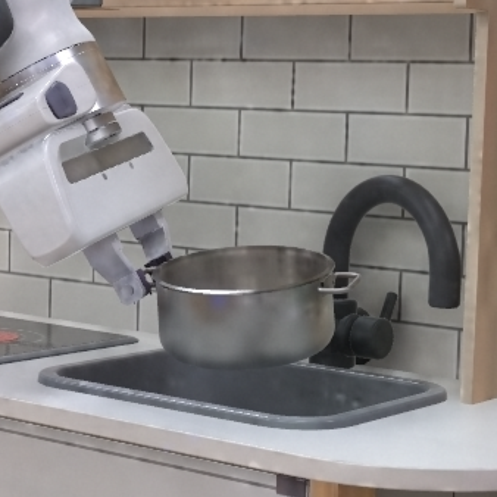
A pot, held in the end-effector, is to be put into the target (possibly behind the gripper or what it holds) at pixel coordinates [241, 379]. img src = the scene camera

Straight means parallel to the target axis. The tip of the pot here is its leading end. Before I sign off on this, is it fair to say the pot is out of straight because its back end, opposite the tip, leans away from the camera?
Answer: No
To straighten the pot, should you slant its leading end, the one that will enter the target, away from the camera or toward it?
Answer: toward
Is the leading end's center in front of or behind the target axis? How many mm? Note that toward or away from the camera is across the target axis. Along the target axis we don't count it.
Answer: Hard to tell from this view: probably between 21.0 mm in front and 2.0 mm behind. I'd look again from closer, or from another side.
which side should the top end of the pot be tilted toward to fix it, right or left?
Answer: right
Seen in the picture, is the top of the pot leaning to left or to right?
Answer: left
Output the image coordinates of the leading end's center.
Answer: (248, 347)
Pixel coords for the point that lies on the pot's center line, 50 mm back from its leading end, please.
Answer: (243, 275)
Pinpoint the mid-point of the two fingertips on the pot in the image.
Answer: (154, 289)
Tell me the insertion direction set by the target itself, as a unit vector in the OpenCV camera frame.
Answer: [-0.03, 1.00, 0.08]
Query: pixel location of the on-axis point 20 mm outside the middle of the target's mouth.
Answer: (242, 350)
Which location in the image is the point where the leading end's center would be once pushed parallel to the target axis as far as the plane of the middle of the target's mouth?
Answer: (247, 381)
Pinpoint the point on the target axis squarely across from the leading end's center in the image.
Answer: (242, 345)
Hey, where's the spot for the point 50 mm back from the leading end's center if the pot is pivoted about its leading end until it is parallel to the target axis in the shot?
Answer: (250, 273)
